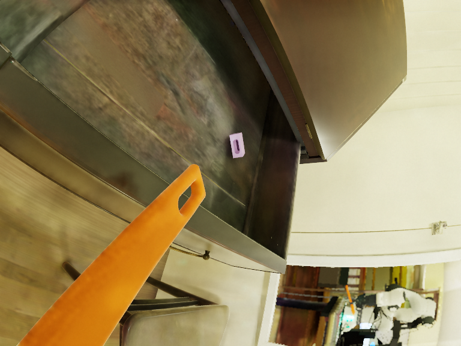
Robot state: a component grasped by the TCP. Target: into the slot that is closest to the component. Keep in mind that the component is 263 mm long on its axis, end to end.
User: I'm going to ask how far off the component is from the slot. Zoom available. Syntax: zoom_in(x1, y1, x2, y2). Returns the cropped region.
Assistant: zoom_in(80, 110, 250, 280)
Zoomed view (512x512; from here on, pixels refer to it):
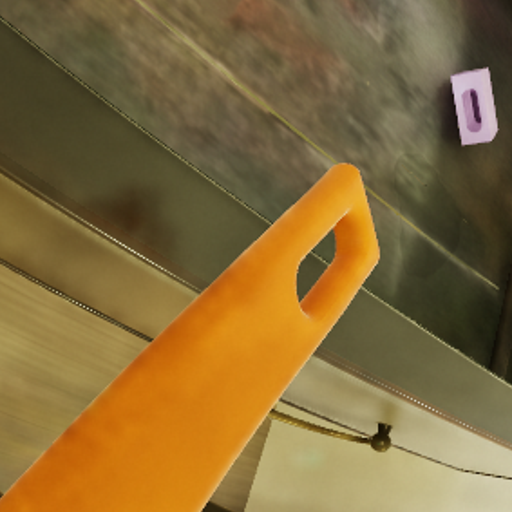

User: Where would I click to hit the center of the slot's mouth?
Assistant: (471, 110)

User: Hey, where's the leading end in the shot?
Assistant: (358, 212)

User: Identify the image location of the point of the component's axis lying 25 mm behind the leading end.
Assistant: (308, 272)

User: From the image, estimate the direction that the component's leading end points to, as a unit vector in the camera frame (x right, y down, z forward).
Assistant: [0.20, -0.36, 0.91]

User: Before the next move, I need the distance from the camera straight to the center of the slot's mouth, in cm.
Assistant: 35.1 cm

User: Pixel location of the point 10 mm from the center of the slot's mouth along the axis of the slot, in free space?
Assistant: (469, 112)

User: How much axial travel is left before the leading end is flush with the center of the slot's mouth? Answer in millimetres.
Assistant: Can't tell exactly from nearly end-on: roughly 202 to 238 mm. A side view would help.

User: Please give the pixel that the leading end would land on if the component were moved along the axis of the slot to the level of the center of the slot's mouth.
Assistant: (473, 108)

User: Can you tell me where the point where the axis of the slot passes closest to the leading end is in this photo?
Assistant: (353, 218)

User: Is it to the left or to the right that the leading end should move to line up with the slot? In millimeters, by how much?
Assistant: 1 mm left

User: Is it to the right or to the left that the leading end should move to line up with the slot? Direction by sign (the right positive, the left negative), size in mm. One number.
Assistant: -1

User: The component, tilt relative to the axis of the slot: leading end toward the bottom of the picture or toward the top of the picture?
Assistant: Up

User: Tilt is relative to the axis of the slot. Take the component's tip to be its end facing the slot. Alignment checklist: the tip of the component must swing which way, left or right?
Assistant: left

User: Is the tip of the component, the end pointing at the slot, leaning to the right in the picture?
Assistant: Yes

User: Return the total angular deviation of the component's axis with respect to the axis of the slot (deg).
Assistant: 11
